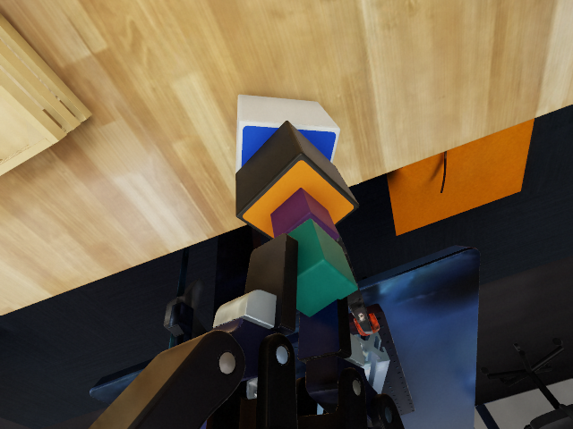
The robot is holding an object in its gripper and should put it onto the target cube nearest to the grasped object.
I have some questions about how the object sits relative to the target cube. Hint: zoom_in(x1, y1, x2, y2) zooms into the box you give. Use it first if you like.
zoom_in(190, 110, 400, 320)
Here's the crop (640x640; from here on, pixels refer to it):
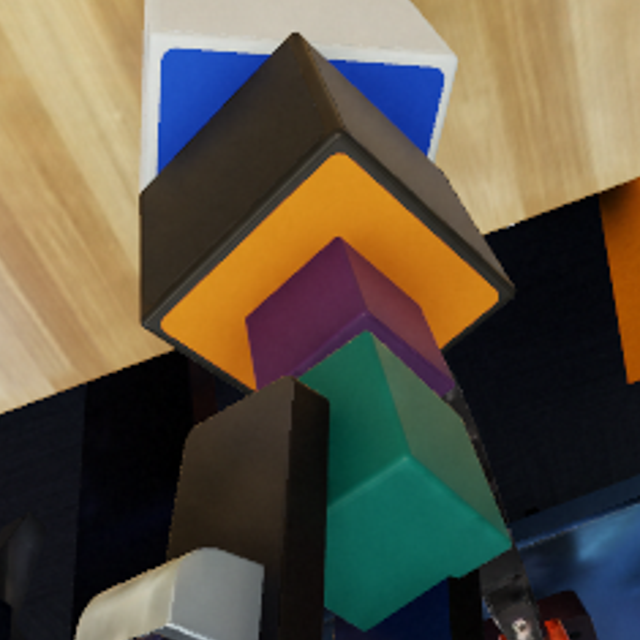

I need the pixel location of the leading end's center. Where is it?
(349, 419)

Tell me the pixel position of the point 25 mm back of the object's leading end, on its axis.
(384, 553)

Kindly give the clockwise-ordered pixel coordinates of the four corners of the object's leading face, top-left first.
(231, 421), (366, 325), (462, 416), (335, 499)

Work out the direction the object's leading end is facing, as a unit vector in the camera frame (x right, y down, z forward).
[-0.13, -0.60, 0.79]

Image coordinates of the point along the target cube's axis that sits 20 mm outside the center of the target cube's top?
(384, 479)

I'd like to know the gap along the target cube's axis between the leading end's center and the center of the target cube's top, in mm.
16.3 mm

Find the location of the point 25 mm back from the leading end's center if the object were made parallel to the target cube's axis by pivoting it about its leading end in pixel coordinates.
(387, 550)

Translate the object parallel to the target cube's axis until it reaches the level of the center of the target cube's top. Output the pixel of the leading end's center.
(330, 352)

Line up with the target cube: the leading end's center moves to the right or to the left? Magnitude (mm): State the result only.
right, 2.5 mm

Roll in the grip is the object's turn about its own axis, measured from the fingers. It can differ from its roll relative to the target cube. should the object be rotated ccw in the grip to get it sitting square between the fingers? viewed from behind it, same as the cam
yes

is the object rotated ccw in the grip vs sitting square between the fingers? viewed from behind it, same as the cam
no

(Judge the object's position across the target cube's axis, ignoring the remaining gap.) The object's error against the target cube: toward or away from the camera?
Toward

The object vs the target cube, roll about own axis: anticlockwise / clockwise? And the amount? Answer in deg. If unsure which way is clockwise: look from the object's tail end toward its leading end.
clockwise, 4 degrees

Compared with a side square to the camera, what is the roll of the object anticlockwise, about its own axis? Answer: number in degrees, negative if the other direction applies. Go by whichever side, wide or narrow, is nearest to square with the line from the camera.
27

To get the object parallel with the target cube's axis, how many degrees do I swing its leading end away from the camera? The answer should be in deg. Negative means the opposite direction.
1

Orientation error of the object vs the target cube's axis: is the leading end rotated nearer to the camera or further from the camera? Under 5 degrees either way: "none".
none
